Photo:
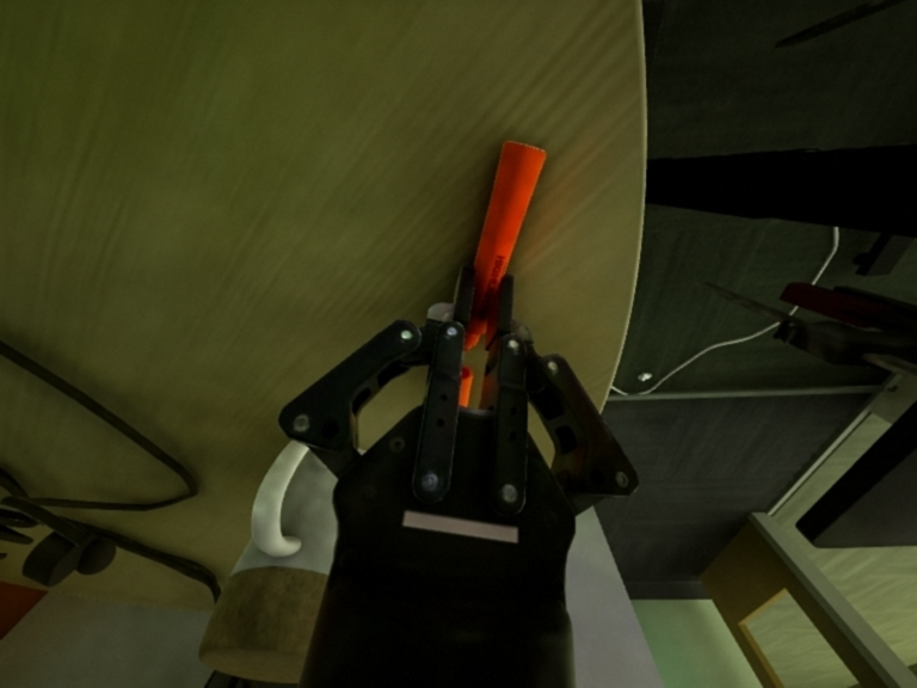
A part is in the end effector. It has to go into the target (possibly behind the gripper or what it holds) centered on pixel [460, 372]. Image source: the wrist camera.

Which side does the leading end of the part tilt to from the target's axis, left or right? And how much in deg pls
left, 7°
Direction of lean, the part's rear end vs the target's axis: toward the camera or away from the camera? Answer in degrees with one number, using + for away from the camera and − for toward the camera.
-1
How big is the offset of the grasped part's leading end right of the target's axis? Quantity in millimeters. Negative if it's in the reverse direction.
0.3
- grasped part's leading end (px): [464, 352]
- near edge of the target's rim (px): [459, 378]
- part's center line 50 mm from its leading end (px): [487, 275]
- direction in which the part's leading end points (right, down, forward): [-0.23, 0.81, 0.53]
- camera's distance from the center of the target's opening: 18.0 cm
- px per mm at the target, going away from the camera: 0.9
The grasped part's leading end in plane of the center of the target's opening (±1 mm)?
no
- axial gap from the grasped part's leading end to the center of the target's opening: 14.5 mm
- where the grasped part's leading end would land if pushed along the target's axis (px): [461, 371]
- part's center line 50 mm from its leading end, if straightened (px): [476, 273]
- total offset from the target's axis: 1.6 mm
